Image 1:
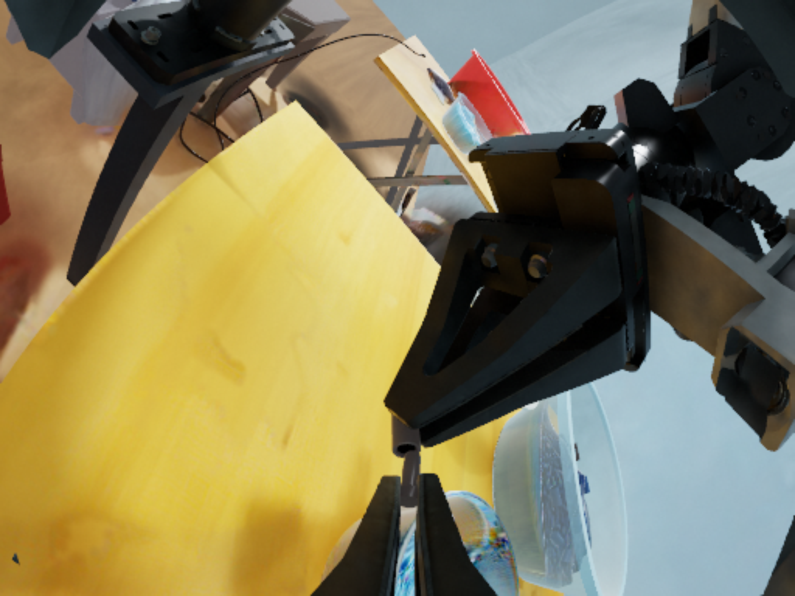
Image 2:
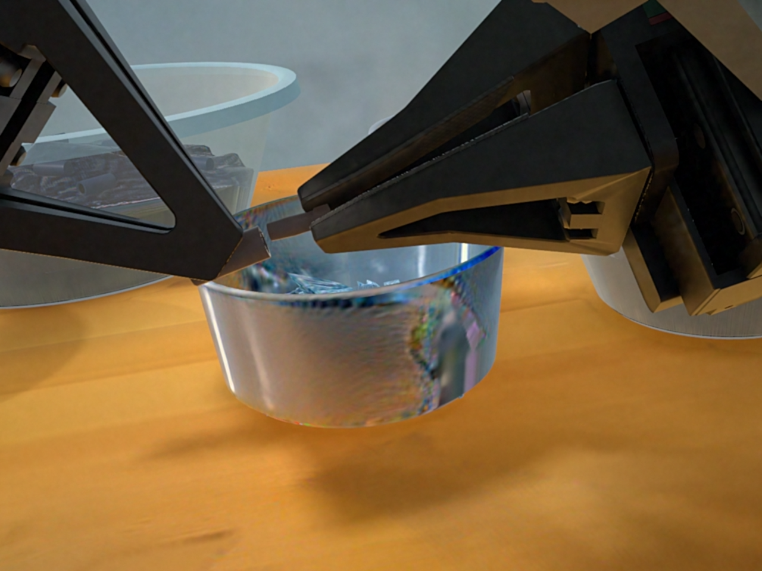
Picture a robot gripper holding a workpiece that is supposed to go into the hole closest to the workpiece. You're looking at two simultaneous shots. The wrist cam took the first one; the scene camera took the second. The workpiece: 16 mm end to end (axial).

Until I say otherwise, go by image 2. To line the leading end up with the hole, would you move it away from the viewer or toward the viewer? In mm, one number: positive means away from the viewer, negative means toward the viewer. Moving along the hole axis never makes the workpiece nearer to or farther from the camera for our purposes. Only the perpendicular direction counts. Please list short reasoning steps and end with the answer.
Image 2: leading end at [269, 232], hole at [264, 241]
Image 1: leading end at [412, 455], hole at [406, 450]
Let g be the gap along the axis, d the offset away from image 2's camera, and s the offset downward in image 2
s ≈ -1.7 mm
In image 2 it looks 2.0 mm out along the axis: 1.0 g + 0.1 d = 2.0
In image 1 it looks 1.6 mm out along the axis: 0.81 g + 0.56 d + 0.19 s = 1.6
Solving: g = 1.9 mm, d = 0.6 mm
=> -0.6

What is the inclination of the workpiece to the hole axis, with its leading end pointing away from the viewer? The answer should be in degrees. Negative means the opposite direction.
+3

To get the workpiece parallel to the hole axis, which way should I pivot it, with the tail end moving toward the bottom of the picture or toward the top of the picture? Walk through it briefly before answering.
Leading end at [269, 232]
10 mm back along its center line: [307, 221]
If it were straight, that would be at [306, 218]
The difference has a component of 3.6 px toward the bottom of the picture
At about 4.03 px/mm, that's 3.6 / 4.03 = 0.9 mm
Its tail end leans asin(0.9 / 10) = 5° that way, so its leading end points toward the top of the picture
=> up

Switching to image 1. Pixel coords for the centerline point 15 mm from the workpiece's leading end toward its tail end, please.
[408, 498]

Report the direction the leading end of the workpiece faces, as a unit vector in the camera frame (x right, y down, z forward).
[0.10, -0.49, 0.87]

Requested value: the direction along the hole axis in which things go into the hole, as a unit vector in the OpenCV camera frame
[0.00, -0.51, 0.86]

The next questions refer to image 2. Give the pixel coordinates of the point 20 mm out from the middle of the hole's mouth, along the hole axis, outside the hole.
[339, 212]

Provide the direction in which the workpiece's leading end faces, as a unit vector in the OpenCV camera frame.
[-0.96, 0.27, 0.04]

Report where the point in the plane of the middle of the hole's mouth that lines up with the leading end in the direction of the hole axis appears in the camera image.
[261, 235]

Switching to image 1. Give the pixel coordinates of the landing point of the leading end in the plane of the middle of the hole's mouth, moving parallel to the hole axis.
[412, 450]
